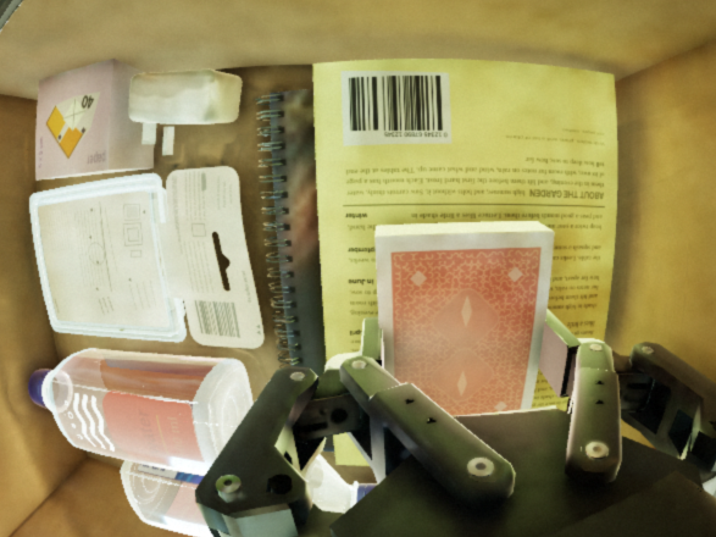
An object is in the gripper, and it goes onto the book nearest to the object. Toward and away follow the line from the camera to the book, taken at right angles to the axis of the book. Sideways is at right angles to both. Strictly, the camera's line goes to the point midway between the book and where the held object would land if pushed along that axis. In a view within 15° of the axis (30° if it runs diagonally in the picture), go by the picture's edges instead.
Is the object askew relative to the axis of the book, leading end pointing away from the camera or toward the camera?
Toward
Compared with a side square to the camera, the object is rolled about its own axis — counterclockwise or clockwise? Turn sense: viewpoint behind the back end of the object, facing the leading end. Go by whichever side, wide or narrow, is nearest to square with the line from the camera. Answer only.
Clockwise
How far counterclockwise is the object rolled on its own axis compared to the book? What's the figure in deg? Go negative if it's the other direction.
1
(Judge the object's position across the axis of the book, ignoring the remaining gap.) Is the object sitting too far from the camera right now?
Yes
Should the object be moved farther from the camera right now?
No
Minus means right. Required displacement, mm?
-16 mm
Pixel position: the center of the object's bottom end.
(456,327)
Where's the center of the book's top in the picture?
(476,289)
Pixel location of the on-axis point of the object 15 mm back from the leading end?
(462,345)
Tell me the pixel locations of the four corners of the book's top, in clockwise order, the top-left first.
(309,63), (615,73), (578,451), (335,466)
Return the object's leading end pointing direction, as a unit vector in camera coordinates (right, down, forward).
[0.02, -0.31, 0.95]
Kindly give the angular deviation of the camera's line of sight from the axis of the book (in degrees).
20 degrees
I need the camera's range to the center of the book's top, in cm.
17.9 cm
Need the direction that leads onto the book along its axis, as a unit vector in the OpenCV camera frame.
[0.04, -0.23, 0.97]
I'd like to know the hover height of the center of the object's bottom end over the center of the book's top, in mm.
11 mm
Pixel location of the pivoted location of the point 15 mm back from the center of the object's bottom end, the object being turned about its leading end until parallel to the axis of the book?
(462,342)
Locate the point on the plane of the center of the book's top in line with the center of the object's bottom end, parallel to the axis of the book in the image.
(453,319)
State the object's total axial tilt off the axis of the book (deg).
5 degrees
